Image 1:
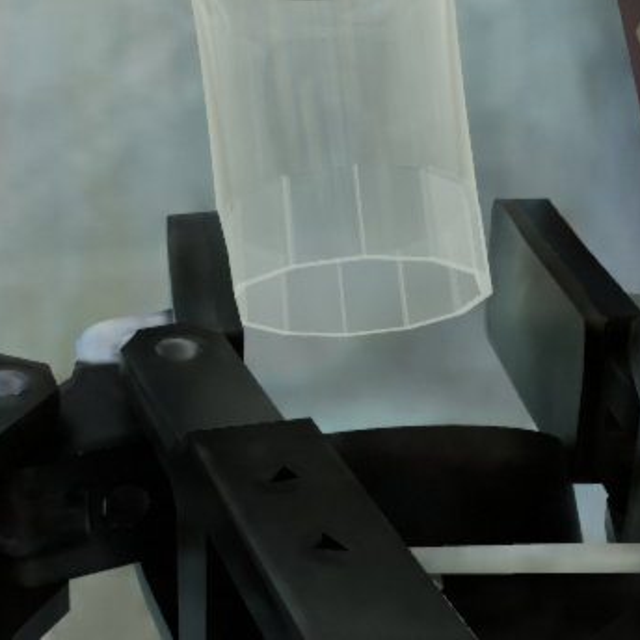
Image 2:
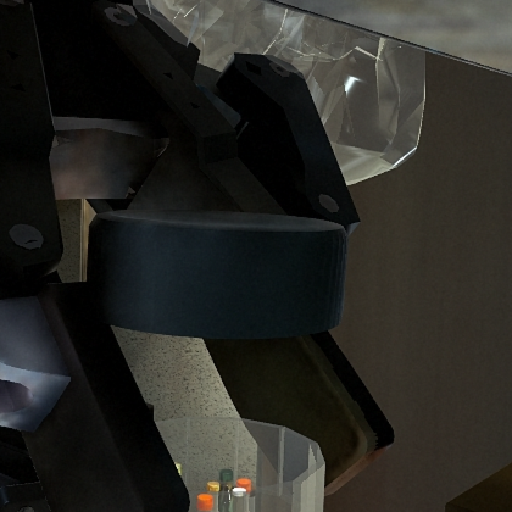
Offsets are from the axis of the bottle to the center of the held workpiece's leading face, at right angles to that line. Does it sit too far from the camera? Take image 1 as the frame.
No.
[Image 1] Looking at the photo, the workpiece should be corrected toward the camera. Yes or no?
No
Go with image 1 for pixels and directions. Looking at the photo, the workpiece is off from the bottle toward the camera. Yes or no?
Yes
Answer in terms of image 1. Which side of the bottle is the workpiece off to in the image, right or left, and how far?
Right, 3 mm
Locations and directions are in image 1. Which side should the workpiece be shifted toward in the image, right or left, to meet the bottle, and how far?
Left, 3 mm
